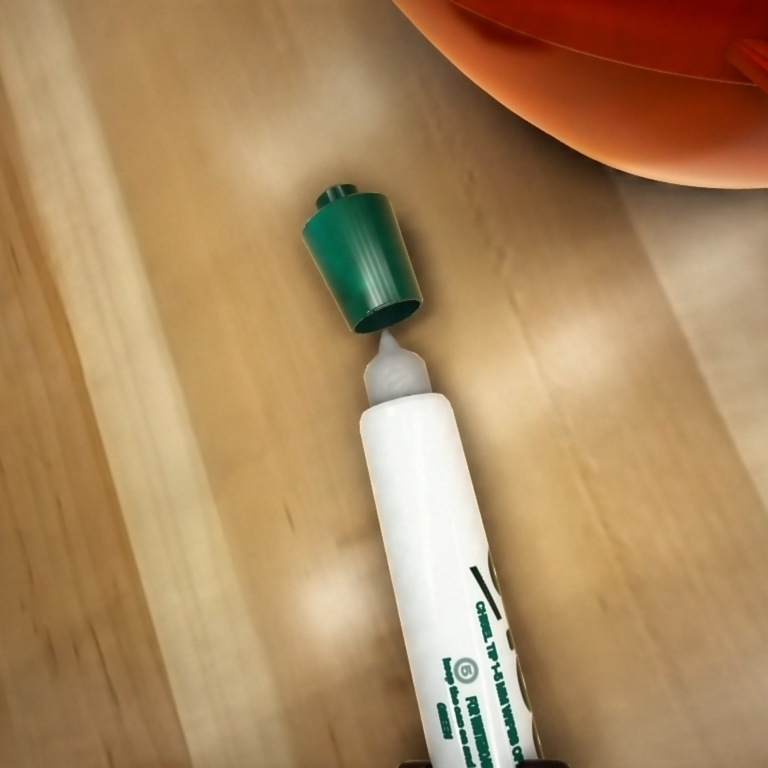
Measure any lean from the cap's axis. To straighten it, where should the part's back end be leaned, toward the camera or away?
It should be leaned away from the camera.
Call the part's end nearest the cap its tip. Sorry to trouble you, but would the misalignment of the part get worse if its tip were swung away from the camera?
Yes
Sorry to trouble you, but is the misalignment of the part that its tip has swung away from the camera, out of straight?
Yes
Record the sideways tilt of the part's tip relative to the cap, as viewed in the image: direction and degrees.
Right, 9°
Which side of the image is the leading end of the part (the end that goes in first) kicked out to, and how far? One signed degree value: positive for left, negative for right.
-9°
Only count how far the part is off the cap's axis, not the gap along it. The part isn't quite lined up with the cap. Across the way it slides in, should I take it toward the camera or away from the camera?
away
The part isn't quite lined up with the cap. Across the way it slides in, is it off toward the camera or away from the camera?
toward
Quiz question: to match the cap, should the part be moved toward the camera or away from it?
Away from it
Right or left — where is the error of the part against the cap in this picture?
Left
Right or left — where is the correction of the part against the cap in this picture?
Right
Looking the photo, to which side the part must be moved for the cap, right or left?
Right
